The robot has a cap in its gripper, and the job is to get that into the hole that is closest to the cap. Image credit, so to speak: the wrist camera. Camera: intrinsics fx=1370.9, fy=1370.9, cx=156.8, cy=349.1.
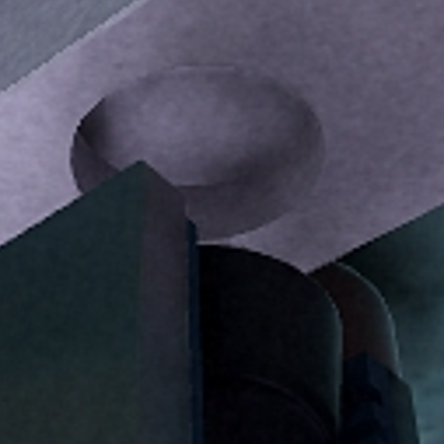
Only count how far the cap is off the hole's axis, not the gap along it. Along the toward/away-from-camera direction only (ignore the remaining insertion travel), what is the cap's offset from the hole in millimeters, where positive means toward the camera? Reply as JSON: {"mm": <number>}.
{"mm": -2.0}
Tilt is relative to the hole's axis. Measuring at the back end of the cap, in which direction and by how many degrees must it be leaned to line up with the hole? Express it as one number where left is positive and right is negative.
-5°
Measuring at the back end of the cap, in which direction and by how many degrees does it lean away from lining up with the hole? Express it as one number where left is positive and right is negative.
+5°
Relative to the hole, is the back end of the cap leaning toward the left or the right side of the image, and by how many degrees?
Toward the left side, 5 degrees
